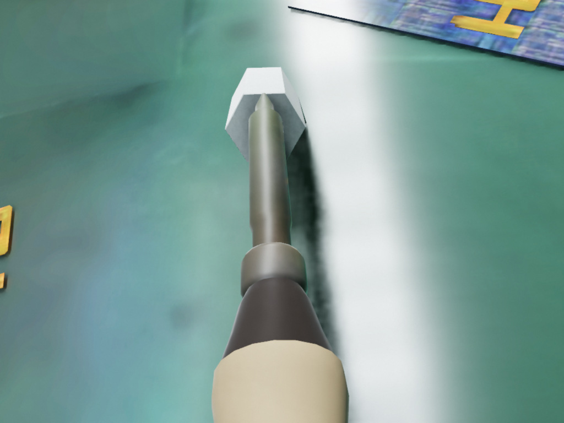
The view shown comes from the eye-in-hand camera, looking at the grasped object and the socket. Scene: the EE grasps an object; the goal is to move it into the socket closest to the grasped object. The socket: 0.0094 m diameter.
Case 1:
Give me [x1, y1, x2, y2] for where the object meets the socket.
[130, 0, 330, 200]
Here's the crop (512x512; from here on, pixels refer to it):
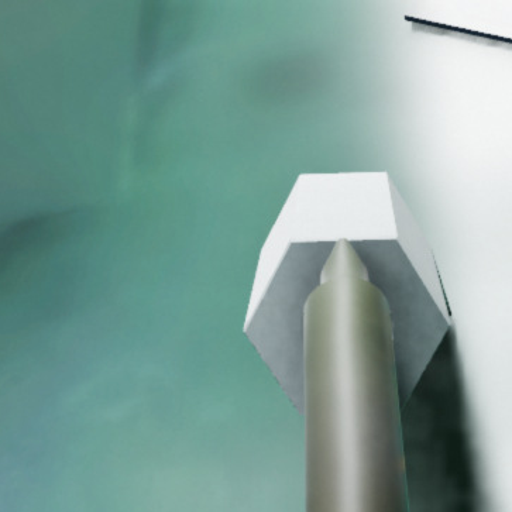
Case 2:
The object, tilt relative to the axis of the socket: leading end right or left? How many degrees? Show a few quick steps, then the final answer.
Leading end at (342, 243)
30 mm back along its center line: (353, 438)
If it were straight, that would be at (343, 326)
The difference has a component of 8.4 px right
At about 12.36 px/mm, that's 8.4 / 12.36 = 0.7 mm
Its back end leans asin(0.7 / 30) = 1° that way, so its leading end points left
Answer: 1° left
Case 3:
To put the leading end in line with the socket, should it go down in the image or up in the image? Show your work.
Leading end at (342, 243), socket at (347, 329)
Gap along the axis ≈ 0.9 mm
Pushed straight in, it lands at (342, 241)
Its miss has a component of 87.9 px up in the image
Scale that way ≈ 9.85 px/mm
Offset = 87.9 / 9.85 = 8.9 mm
Answer: down
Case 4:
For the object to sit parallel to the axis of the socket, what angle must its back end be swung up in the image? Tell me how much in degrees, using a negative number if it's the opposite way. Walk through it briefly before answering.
Leading end at (342, 243)
30 mm back along its center line: (353, 438)
If it were straight, that would be at (343, 326)
The difference has a component of 119.2 px down in the image
At about 11.83 px/mm, that's 119.2 / 11.83 = 10.1 mm
Its back end leans asin(10.1 / 30) = 20° that way, so its leading end points up in the image
Answer: +20
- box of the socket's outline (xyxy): [300, 283, 393, 373]
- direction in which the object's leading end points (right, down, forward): [-0.05, -0.69, 0.72]
